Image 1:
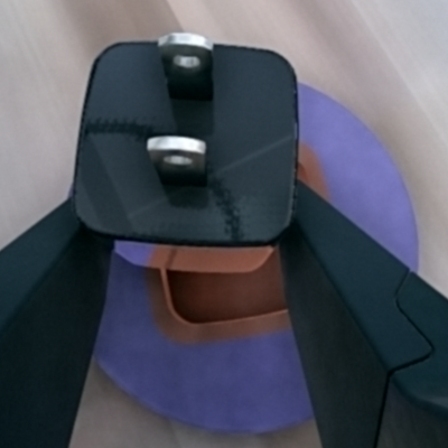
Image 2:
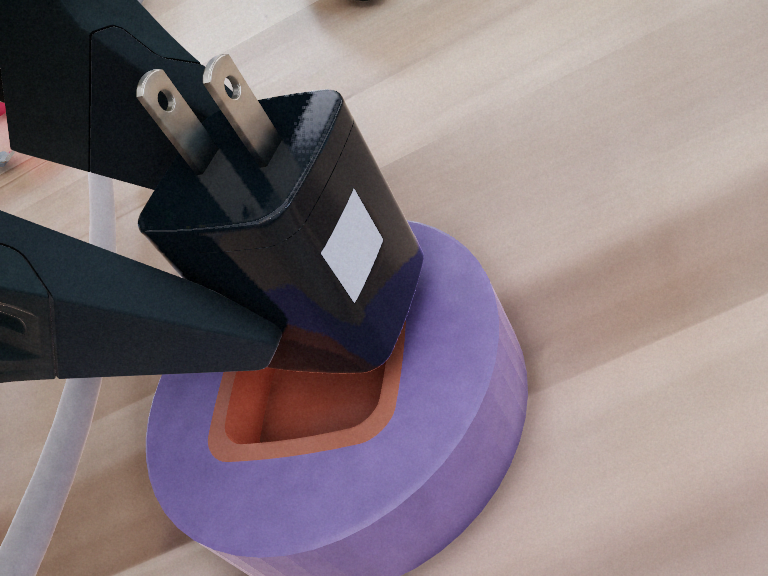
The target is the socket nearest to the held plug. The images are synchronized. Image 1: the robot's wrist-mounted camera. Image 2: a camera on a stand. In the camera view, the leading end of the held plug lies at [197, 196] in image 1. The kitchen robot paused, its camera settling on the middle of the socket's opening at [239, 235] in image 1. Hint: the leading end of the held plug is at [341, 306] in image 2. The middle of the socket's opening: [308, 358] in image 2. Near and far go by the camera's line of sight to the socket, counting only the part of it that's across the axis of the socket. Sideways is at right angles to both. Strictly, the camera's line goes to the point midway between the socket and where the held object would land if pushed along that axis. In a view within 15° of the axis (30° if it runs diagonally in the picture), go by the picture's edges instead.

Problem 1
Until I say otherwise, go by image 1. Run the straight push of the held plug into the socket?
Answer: Not yet. Twist the held plug 13.2° counterclockwise, as seen from its top. Shift the held plug 8.7 mm right and 7.4 mm down in the image. Then guide it straight in.
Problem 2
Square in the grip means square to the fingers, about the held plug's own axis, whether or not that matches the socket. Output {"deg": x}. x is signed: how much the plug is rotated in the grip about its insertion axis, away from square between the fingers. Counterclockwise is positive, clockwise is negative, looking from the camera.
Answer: {"deg": -5.6}
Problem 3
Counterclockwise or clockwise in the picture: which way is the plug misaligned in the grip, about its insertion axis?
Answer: clockwise
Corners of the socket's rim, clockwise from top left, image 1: [147, 171], [303, 147], [336, 304], [168, 332]
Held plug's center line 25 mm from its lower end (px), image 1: [192, 163]
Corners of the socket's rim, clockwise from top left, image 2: [254, 306], [395, 274], [379, 426], [215, 449]
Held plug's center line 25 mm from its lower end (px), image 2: [279, 216]
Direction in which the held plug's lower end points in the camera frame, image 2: [0.38, 0.63, 0.68]
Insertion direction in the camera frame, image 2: [0.40, 0.62, 0.67]
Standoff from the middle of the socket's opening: 4.9 mm
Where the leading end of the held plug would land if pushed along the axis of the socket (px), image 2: [353, 321]
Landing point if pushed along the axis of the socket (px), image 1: [198, 201]
